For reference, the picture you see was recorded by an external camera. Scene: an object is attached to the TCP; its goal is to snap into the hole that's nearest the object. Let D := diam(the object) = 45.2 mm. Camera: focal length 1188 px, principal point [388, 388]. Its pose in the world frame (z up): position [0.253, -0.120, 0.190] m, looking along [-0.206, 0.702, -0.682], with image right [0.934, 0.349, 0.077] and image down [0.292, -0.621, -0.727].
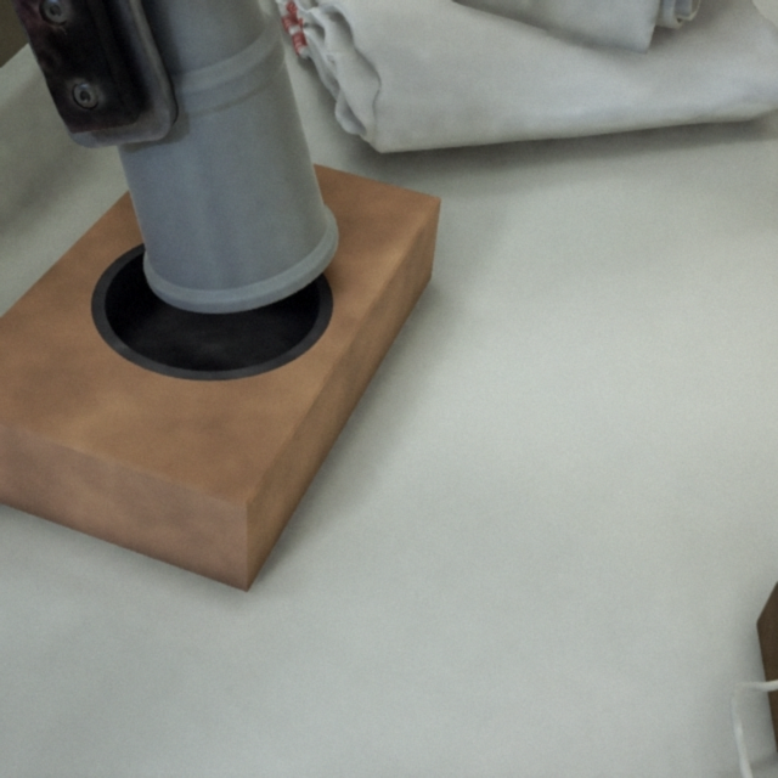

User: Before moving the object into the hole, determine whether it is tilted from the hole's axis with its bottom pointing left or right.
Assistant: right
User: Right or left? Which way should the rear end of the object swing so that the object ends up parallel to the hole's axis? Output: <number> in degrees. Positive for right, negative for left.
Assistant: 13
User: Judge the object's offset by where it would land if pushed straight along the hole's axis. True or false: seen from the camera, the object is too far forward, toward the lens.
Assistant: False
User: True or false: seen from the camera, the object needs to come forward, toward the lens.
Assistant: True
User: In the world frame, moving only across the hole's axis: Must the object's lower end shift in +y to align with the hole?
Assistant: no
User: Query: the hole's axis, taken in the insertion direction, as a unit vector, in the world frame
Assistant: [0.00, 0.00, -1.00]
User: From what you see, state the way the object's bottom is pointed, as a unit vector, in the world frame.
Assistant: [0.22, 0.05, -0.97]
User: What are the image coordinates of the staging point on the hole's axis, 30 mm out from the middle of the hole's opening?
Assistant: [210, 188]
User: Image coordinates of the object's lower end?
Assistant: [243, 254]
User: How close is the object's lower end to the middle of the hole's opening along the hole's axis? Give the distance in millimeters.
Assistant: 6.1 mm
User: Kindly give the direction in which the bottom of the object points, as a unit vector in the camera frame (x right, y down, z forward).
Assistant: [0.15, 0.74, 0.66]
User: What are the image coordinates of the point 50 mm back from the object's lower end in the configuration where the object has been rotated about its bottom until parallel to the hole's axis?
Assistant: [241, 54]
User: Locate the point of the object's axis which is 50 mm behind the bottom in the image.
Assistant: [186, 53]
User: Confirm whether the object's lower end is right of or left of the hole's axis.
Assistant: right
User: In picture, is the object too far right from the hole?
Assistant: Yes
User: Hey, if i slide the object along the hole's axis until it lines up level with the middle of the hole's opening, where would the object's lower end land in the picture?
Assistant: [243, 275]
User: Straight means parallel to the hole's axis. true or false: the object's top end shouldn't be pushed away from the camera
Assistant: true
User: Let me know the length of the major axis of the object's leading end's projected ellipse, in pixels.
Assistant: 196 px
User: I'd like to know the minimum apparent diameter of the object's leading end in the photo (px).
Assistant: 108 px
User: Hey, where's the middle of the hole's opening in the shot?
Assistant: [213, 299]
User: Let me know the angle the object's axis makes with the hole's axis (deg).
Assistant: 13°
